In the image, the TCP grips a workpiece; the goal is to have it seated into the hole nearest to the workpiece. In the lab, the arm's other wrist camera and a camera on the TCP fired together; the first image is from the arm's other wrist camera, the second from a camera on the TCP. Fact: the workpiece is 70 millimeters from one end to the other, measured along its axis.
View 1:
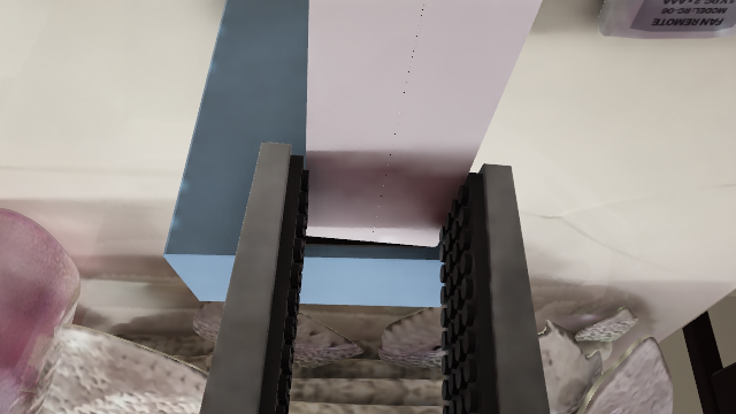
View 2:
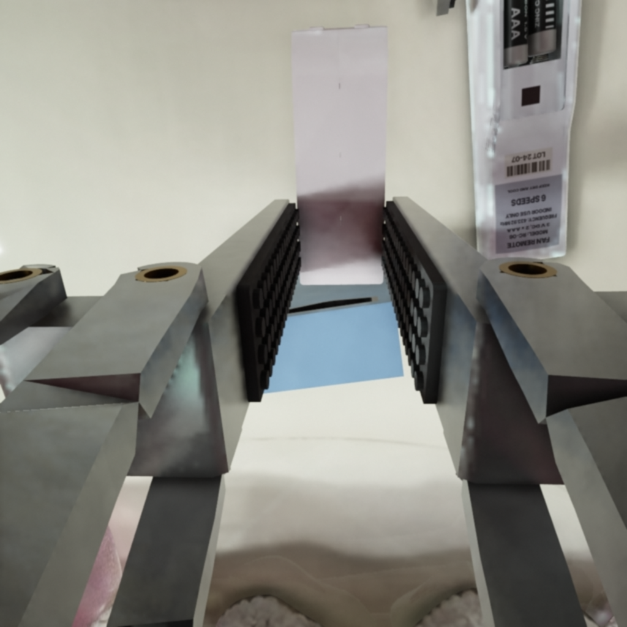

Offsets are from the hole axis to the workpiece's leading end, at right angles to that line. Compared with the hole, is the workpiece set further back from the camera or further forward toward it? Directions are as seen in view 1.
Further forward
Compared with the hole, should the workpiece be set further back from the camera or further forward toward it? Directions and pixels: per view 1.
Further back
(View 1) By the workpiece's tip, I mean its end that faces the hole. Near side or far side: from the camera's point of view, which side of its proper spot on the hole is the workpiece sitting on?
Near side
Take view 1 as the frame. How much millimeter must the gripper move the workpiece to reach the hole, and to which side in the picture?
4.5 mm to the left
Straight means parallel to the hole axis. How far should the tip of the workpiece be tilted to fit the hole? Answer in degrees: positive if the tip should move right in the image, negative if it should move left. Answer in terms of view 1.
+9°
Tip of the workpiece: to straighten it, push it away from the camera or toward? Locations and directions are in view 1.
Away
